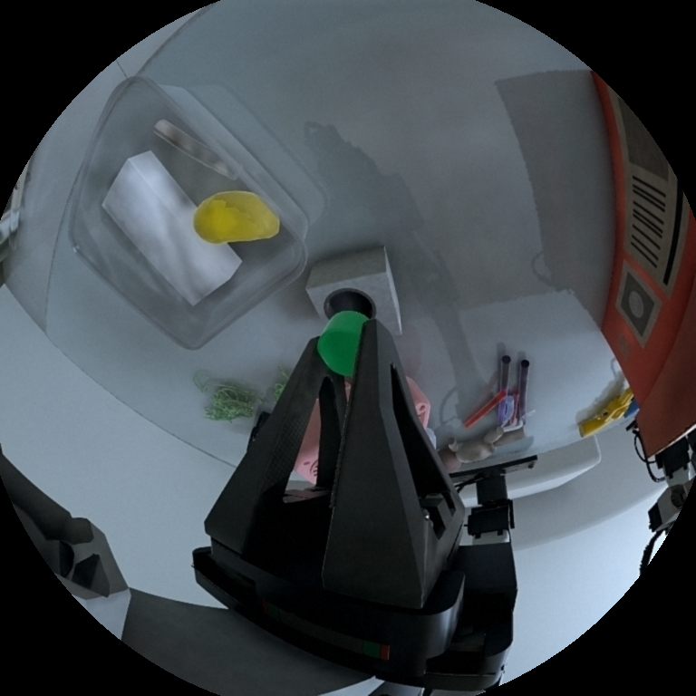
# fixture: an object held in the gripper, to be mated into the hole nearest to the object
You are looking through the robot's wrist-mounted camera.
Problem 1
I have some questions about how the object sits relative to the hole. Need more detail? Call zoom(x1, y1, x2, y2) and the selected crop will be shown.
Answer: zoom(260, 200, 470, 410)
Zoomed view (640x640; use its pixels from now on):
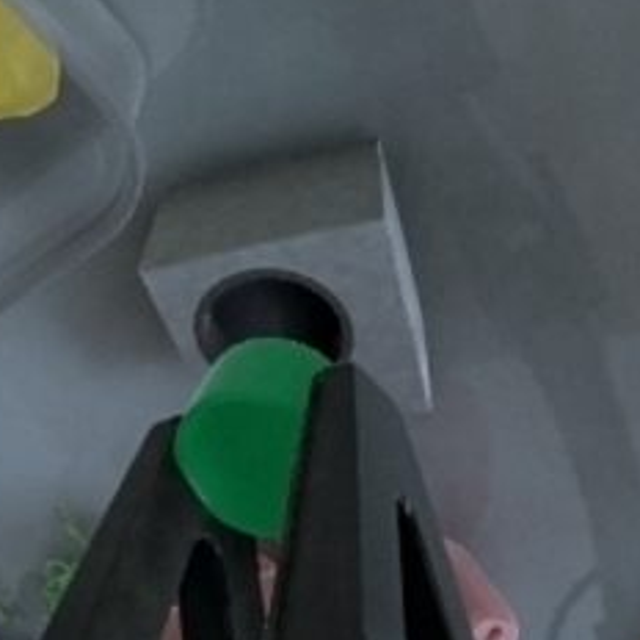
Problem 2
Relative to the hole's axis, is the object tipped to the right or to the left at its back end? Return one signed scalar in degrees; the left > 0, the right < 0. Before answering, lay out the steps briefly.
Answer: Leading end at (282, 411)
10 mm back along its center line: (261, 460)
If it were straight, that would be at (277, 472)
The difference has a component of 17.0 px to the left
At about 8.45 px/mm, that's 17.0 / 8.45 = 2.0 mm
Its back end leans asin(2.0 / 10) = 12° that way, so its leading end points to the right
=> 12
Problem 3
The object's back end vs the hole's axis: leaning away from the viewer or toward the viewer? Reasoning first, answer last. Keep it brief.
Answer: If it were straight, the object would be seen about 47° from end-on
It's seen about 38° from end-on
Its back end leans 47 - 38 = 9° toward the viewer, so its leading end points away from the viewer
=> toward
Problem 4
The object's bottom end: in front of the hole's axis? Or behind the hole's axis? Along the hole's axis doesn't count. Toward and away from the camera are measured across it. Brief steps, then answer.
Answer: Leading end at (282, 411), hole at (273, 336)
Gap along the axis ≈ 27.8 mm
Pushed straight in, it lands at (293, 280)
Its miss has a component of 57.7 px toward the viewer
Scale that way ≈ 4.91 px/mm
Offset = 57.7 / 4.91 = 11.8 mm
=> in front
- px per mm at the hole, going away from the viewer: 4.6
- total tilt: 15°
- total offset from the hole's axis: 12.0 mm
